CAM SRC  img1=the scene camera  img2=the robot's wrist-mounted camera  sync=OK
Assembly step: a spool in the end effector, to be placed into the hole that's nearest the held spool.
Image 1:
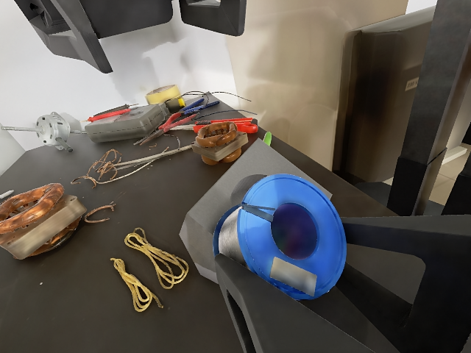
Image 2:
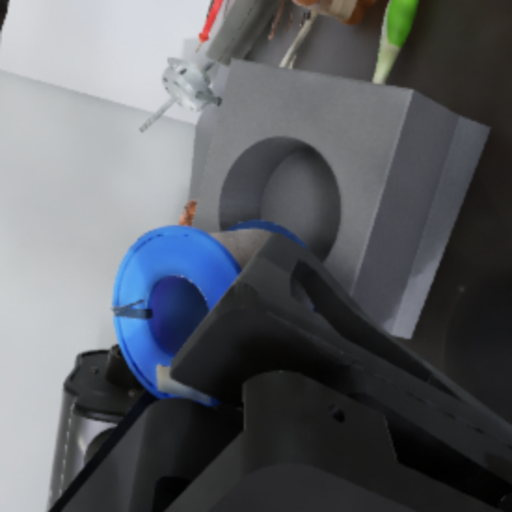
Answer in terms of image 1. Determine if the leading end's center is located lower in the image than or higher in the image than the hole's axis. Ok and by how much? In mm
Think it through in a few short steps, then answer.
Leading end at (253, 244), hole at (267, 207)
Gap along the axis ≈ 2.9 mm
Pushed straight in, it lands at (251, 245)
Its miss has a component of 39.6 px down in the image
Scale that way ≈ 1.62 px/mm
Offset = 39.6 / 1.62 = 24.4 mm
=> lower, 24.4 mm
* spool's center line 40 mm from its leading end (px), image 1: (294, 230)
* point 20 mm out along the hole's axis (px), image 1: (282, 194)
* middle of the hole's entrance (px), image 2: (274, 210)
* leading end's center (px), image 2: (260, 291)
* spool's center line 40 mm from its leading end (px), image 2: (179, 316)
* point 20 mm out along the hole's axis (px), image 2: (236, 208)
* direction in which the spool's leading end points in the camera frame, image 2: [0.55, -0.05, 0.83]
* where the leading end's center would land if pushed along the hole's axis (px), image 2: (265, 290)
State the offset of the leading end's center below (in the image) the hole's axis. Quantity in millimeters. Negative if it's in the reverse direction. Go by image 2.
26.4
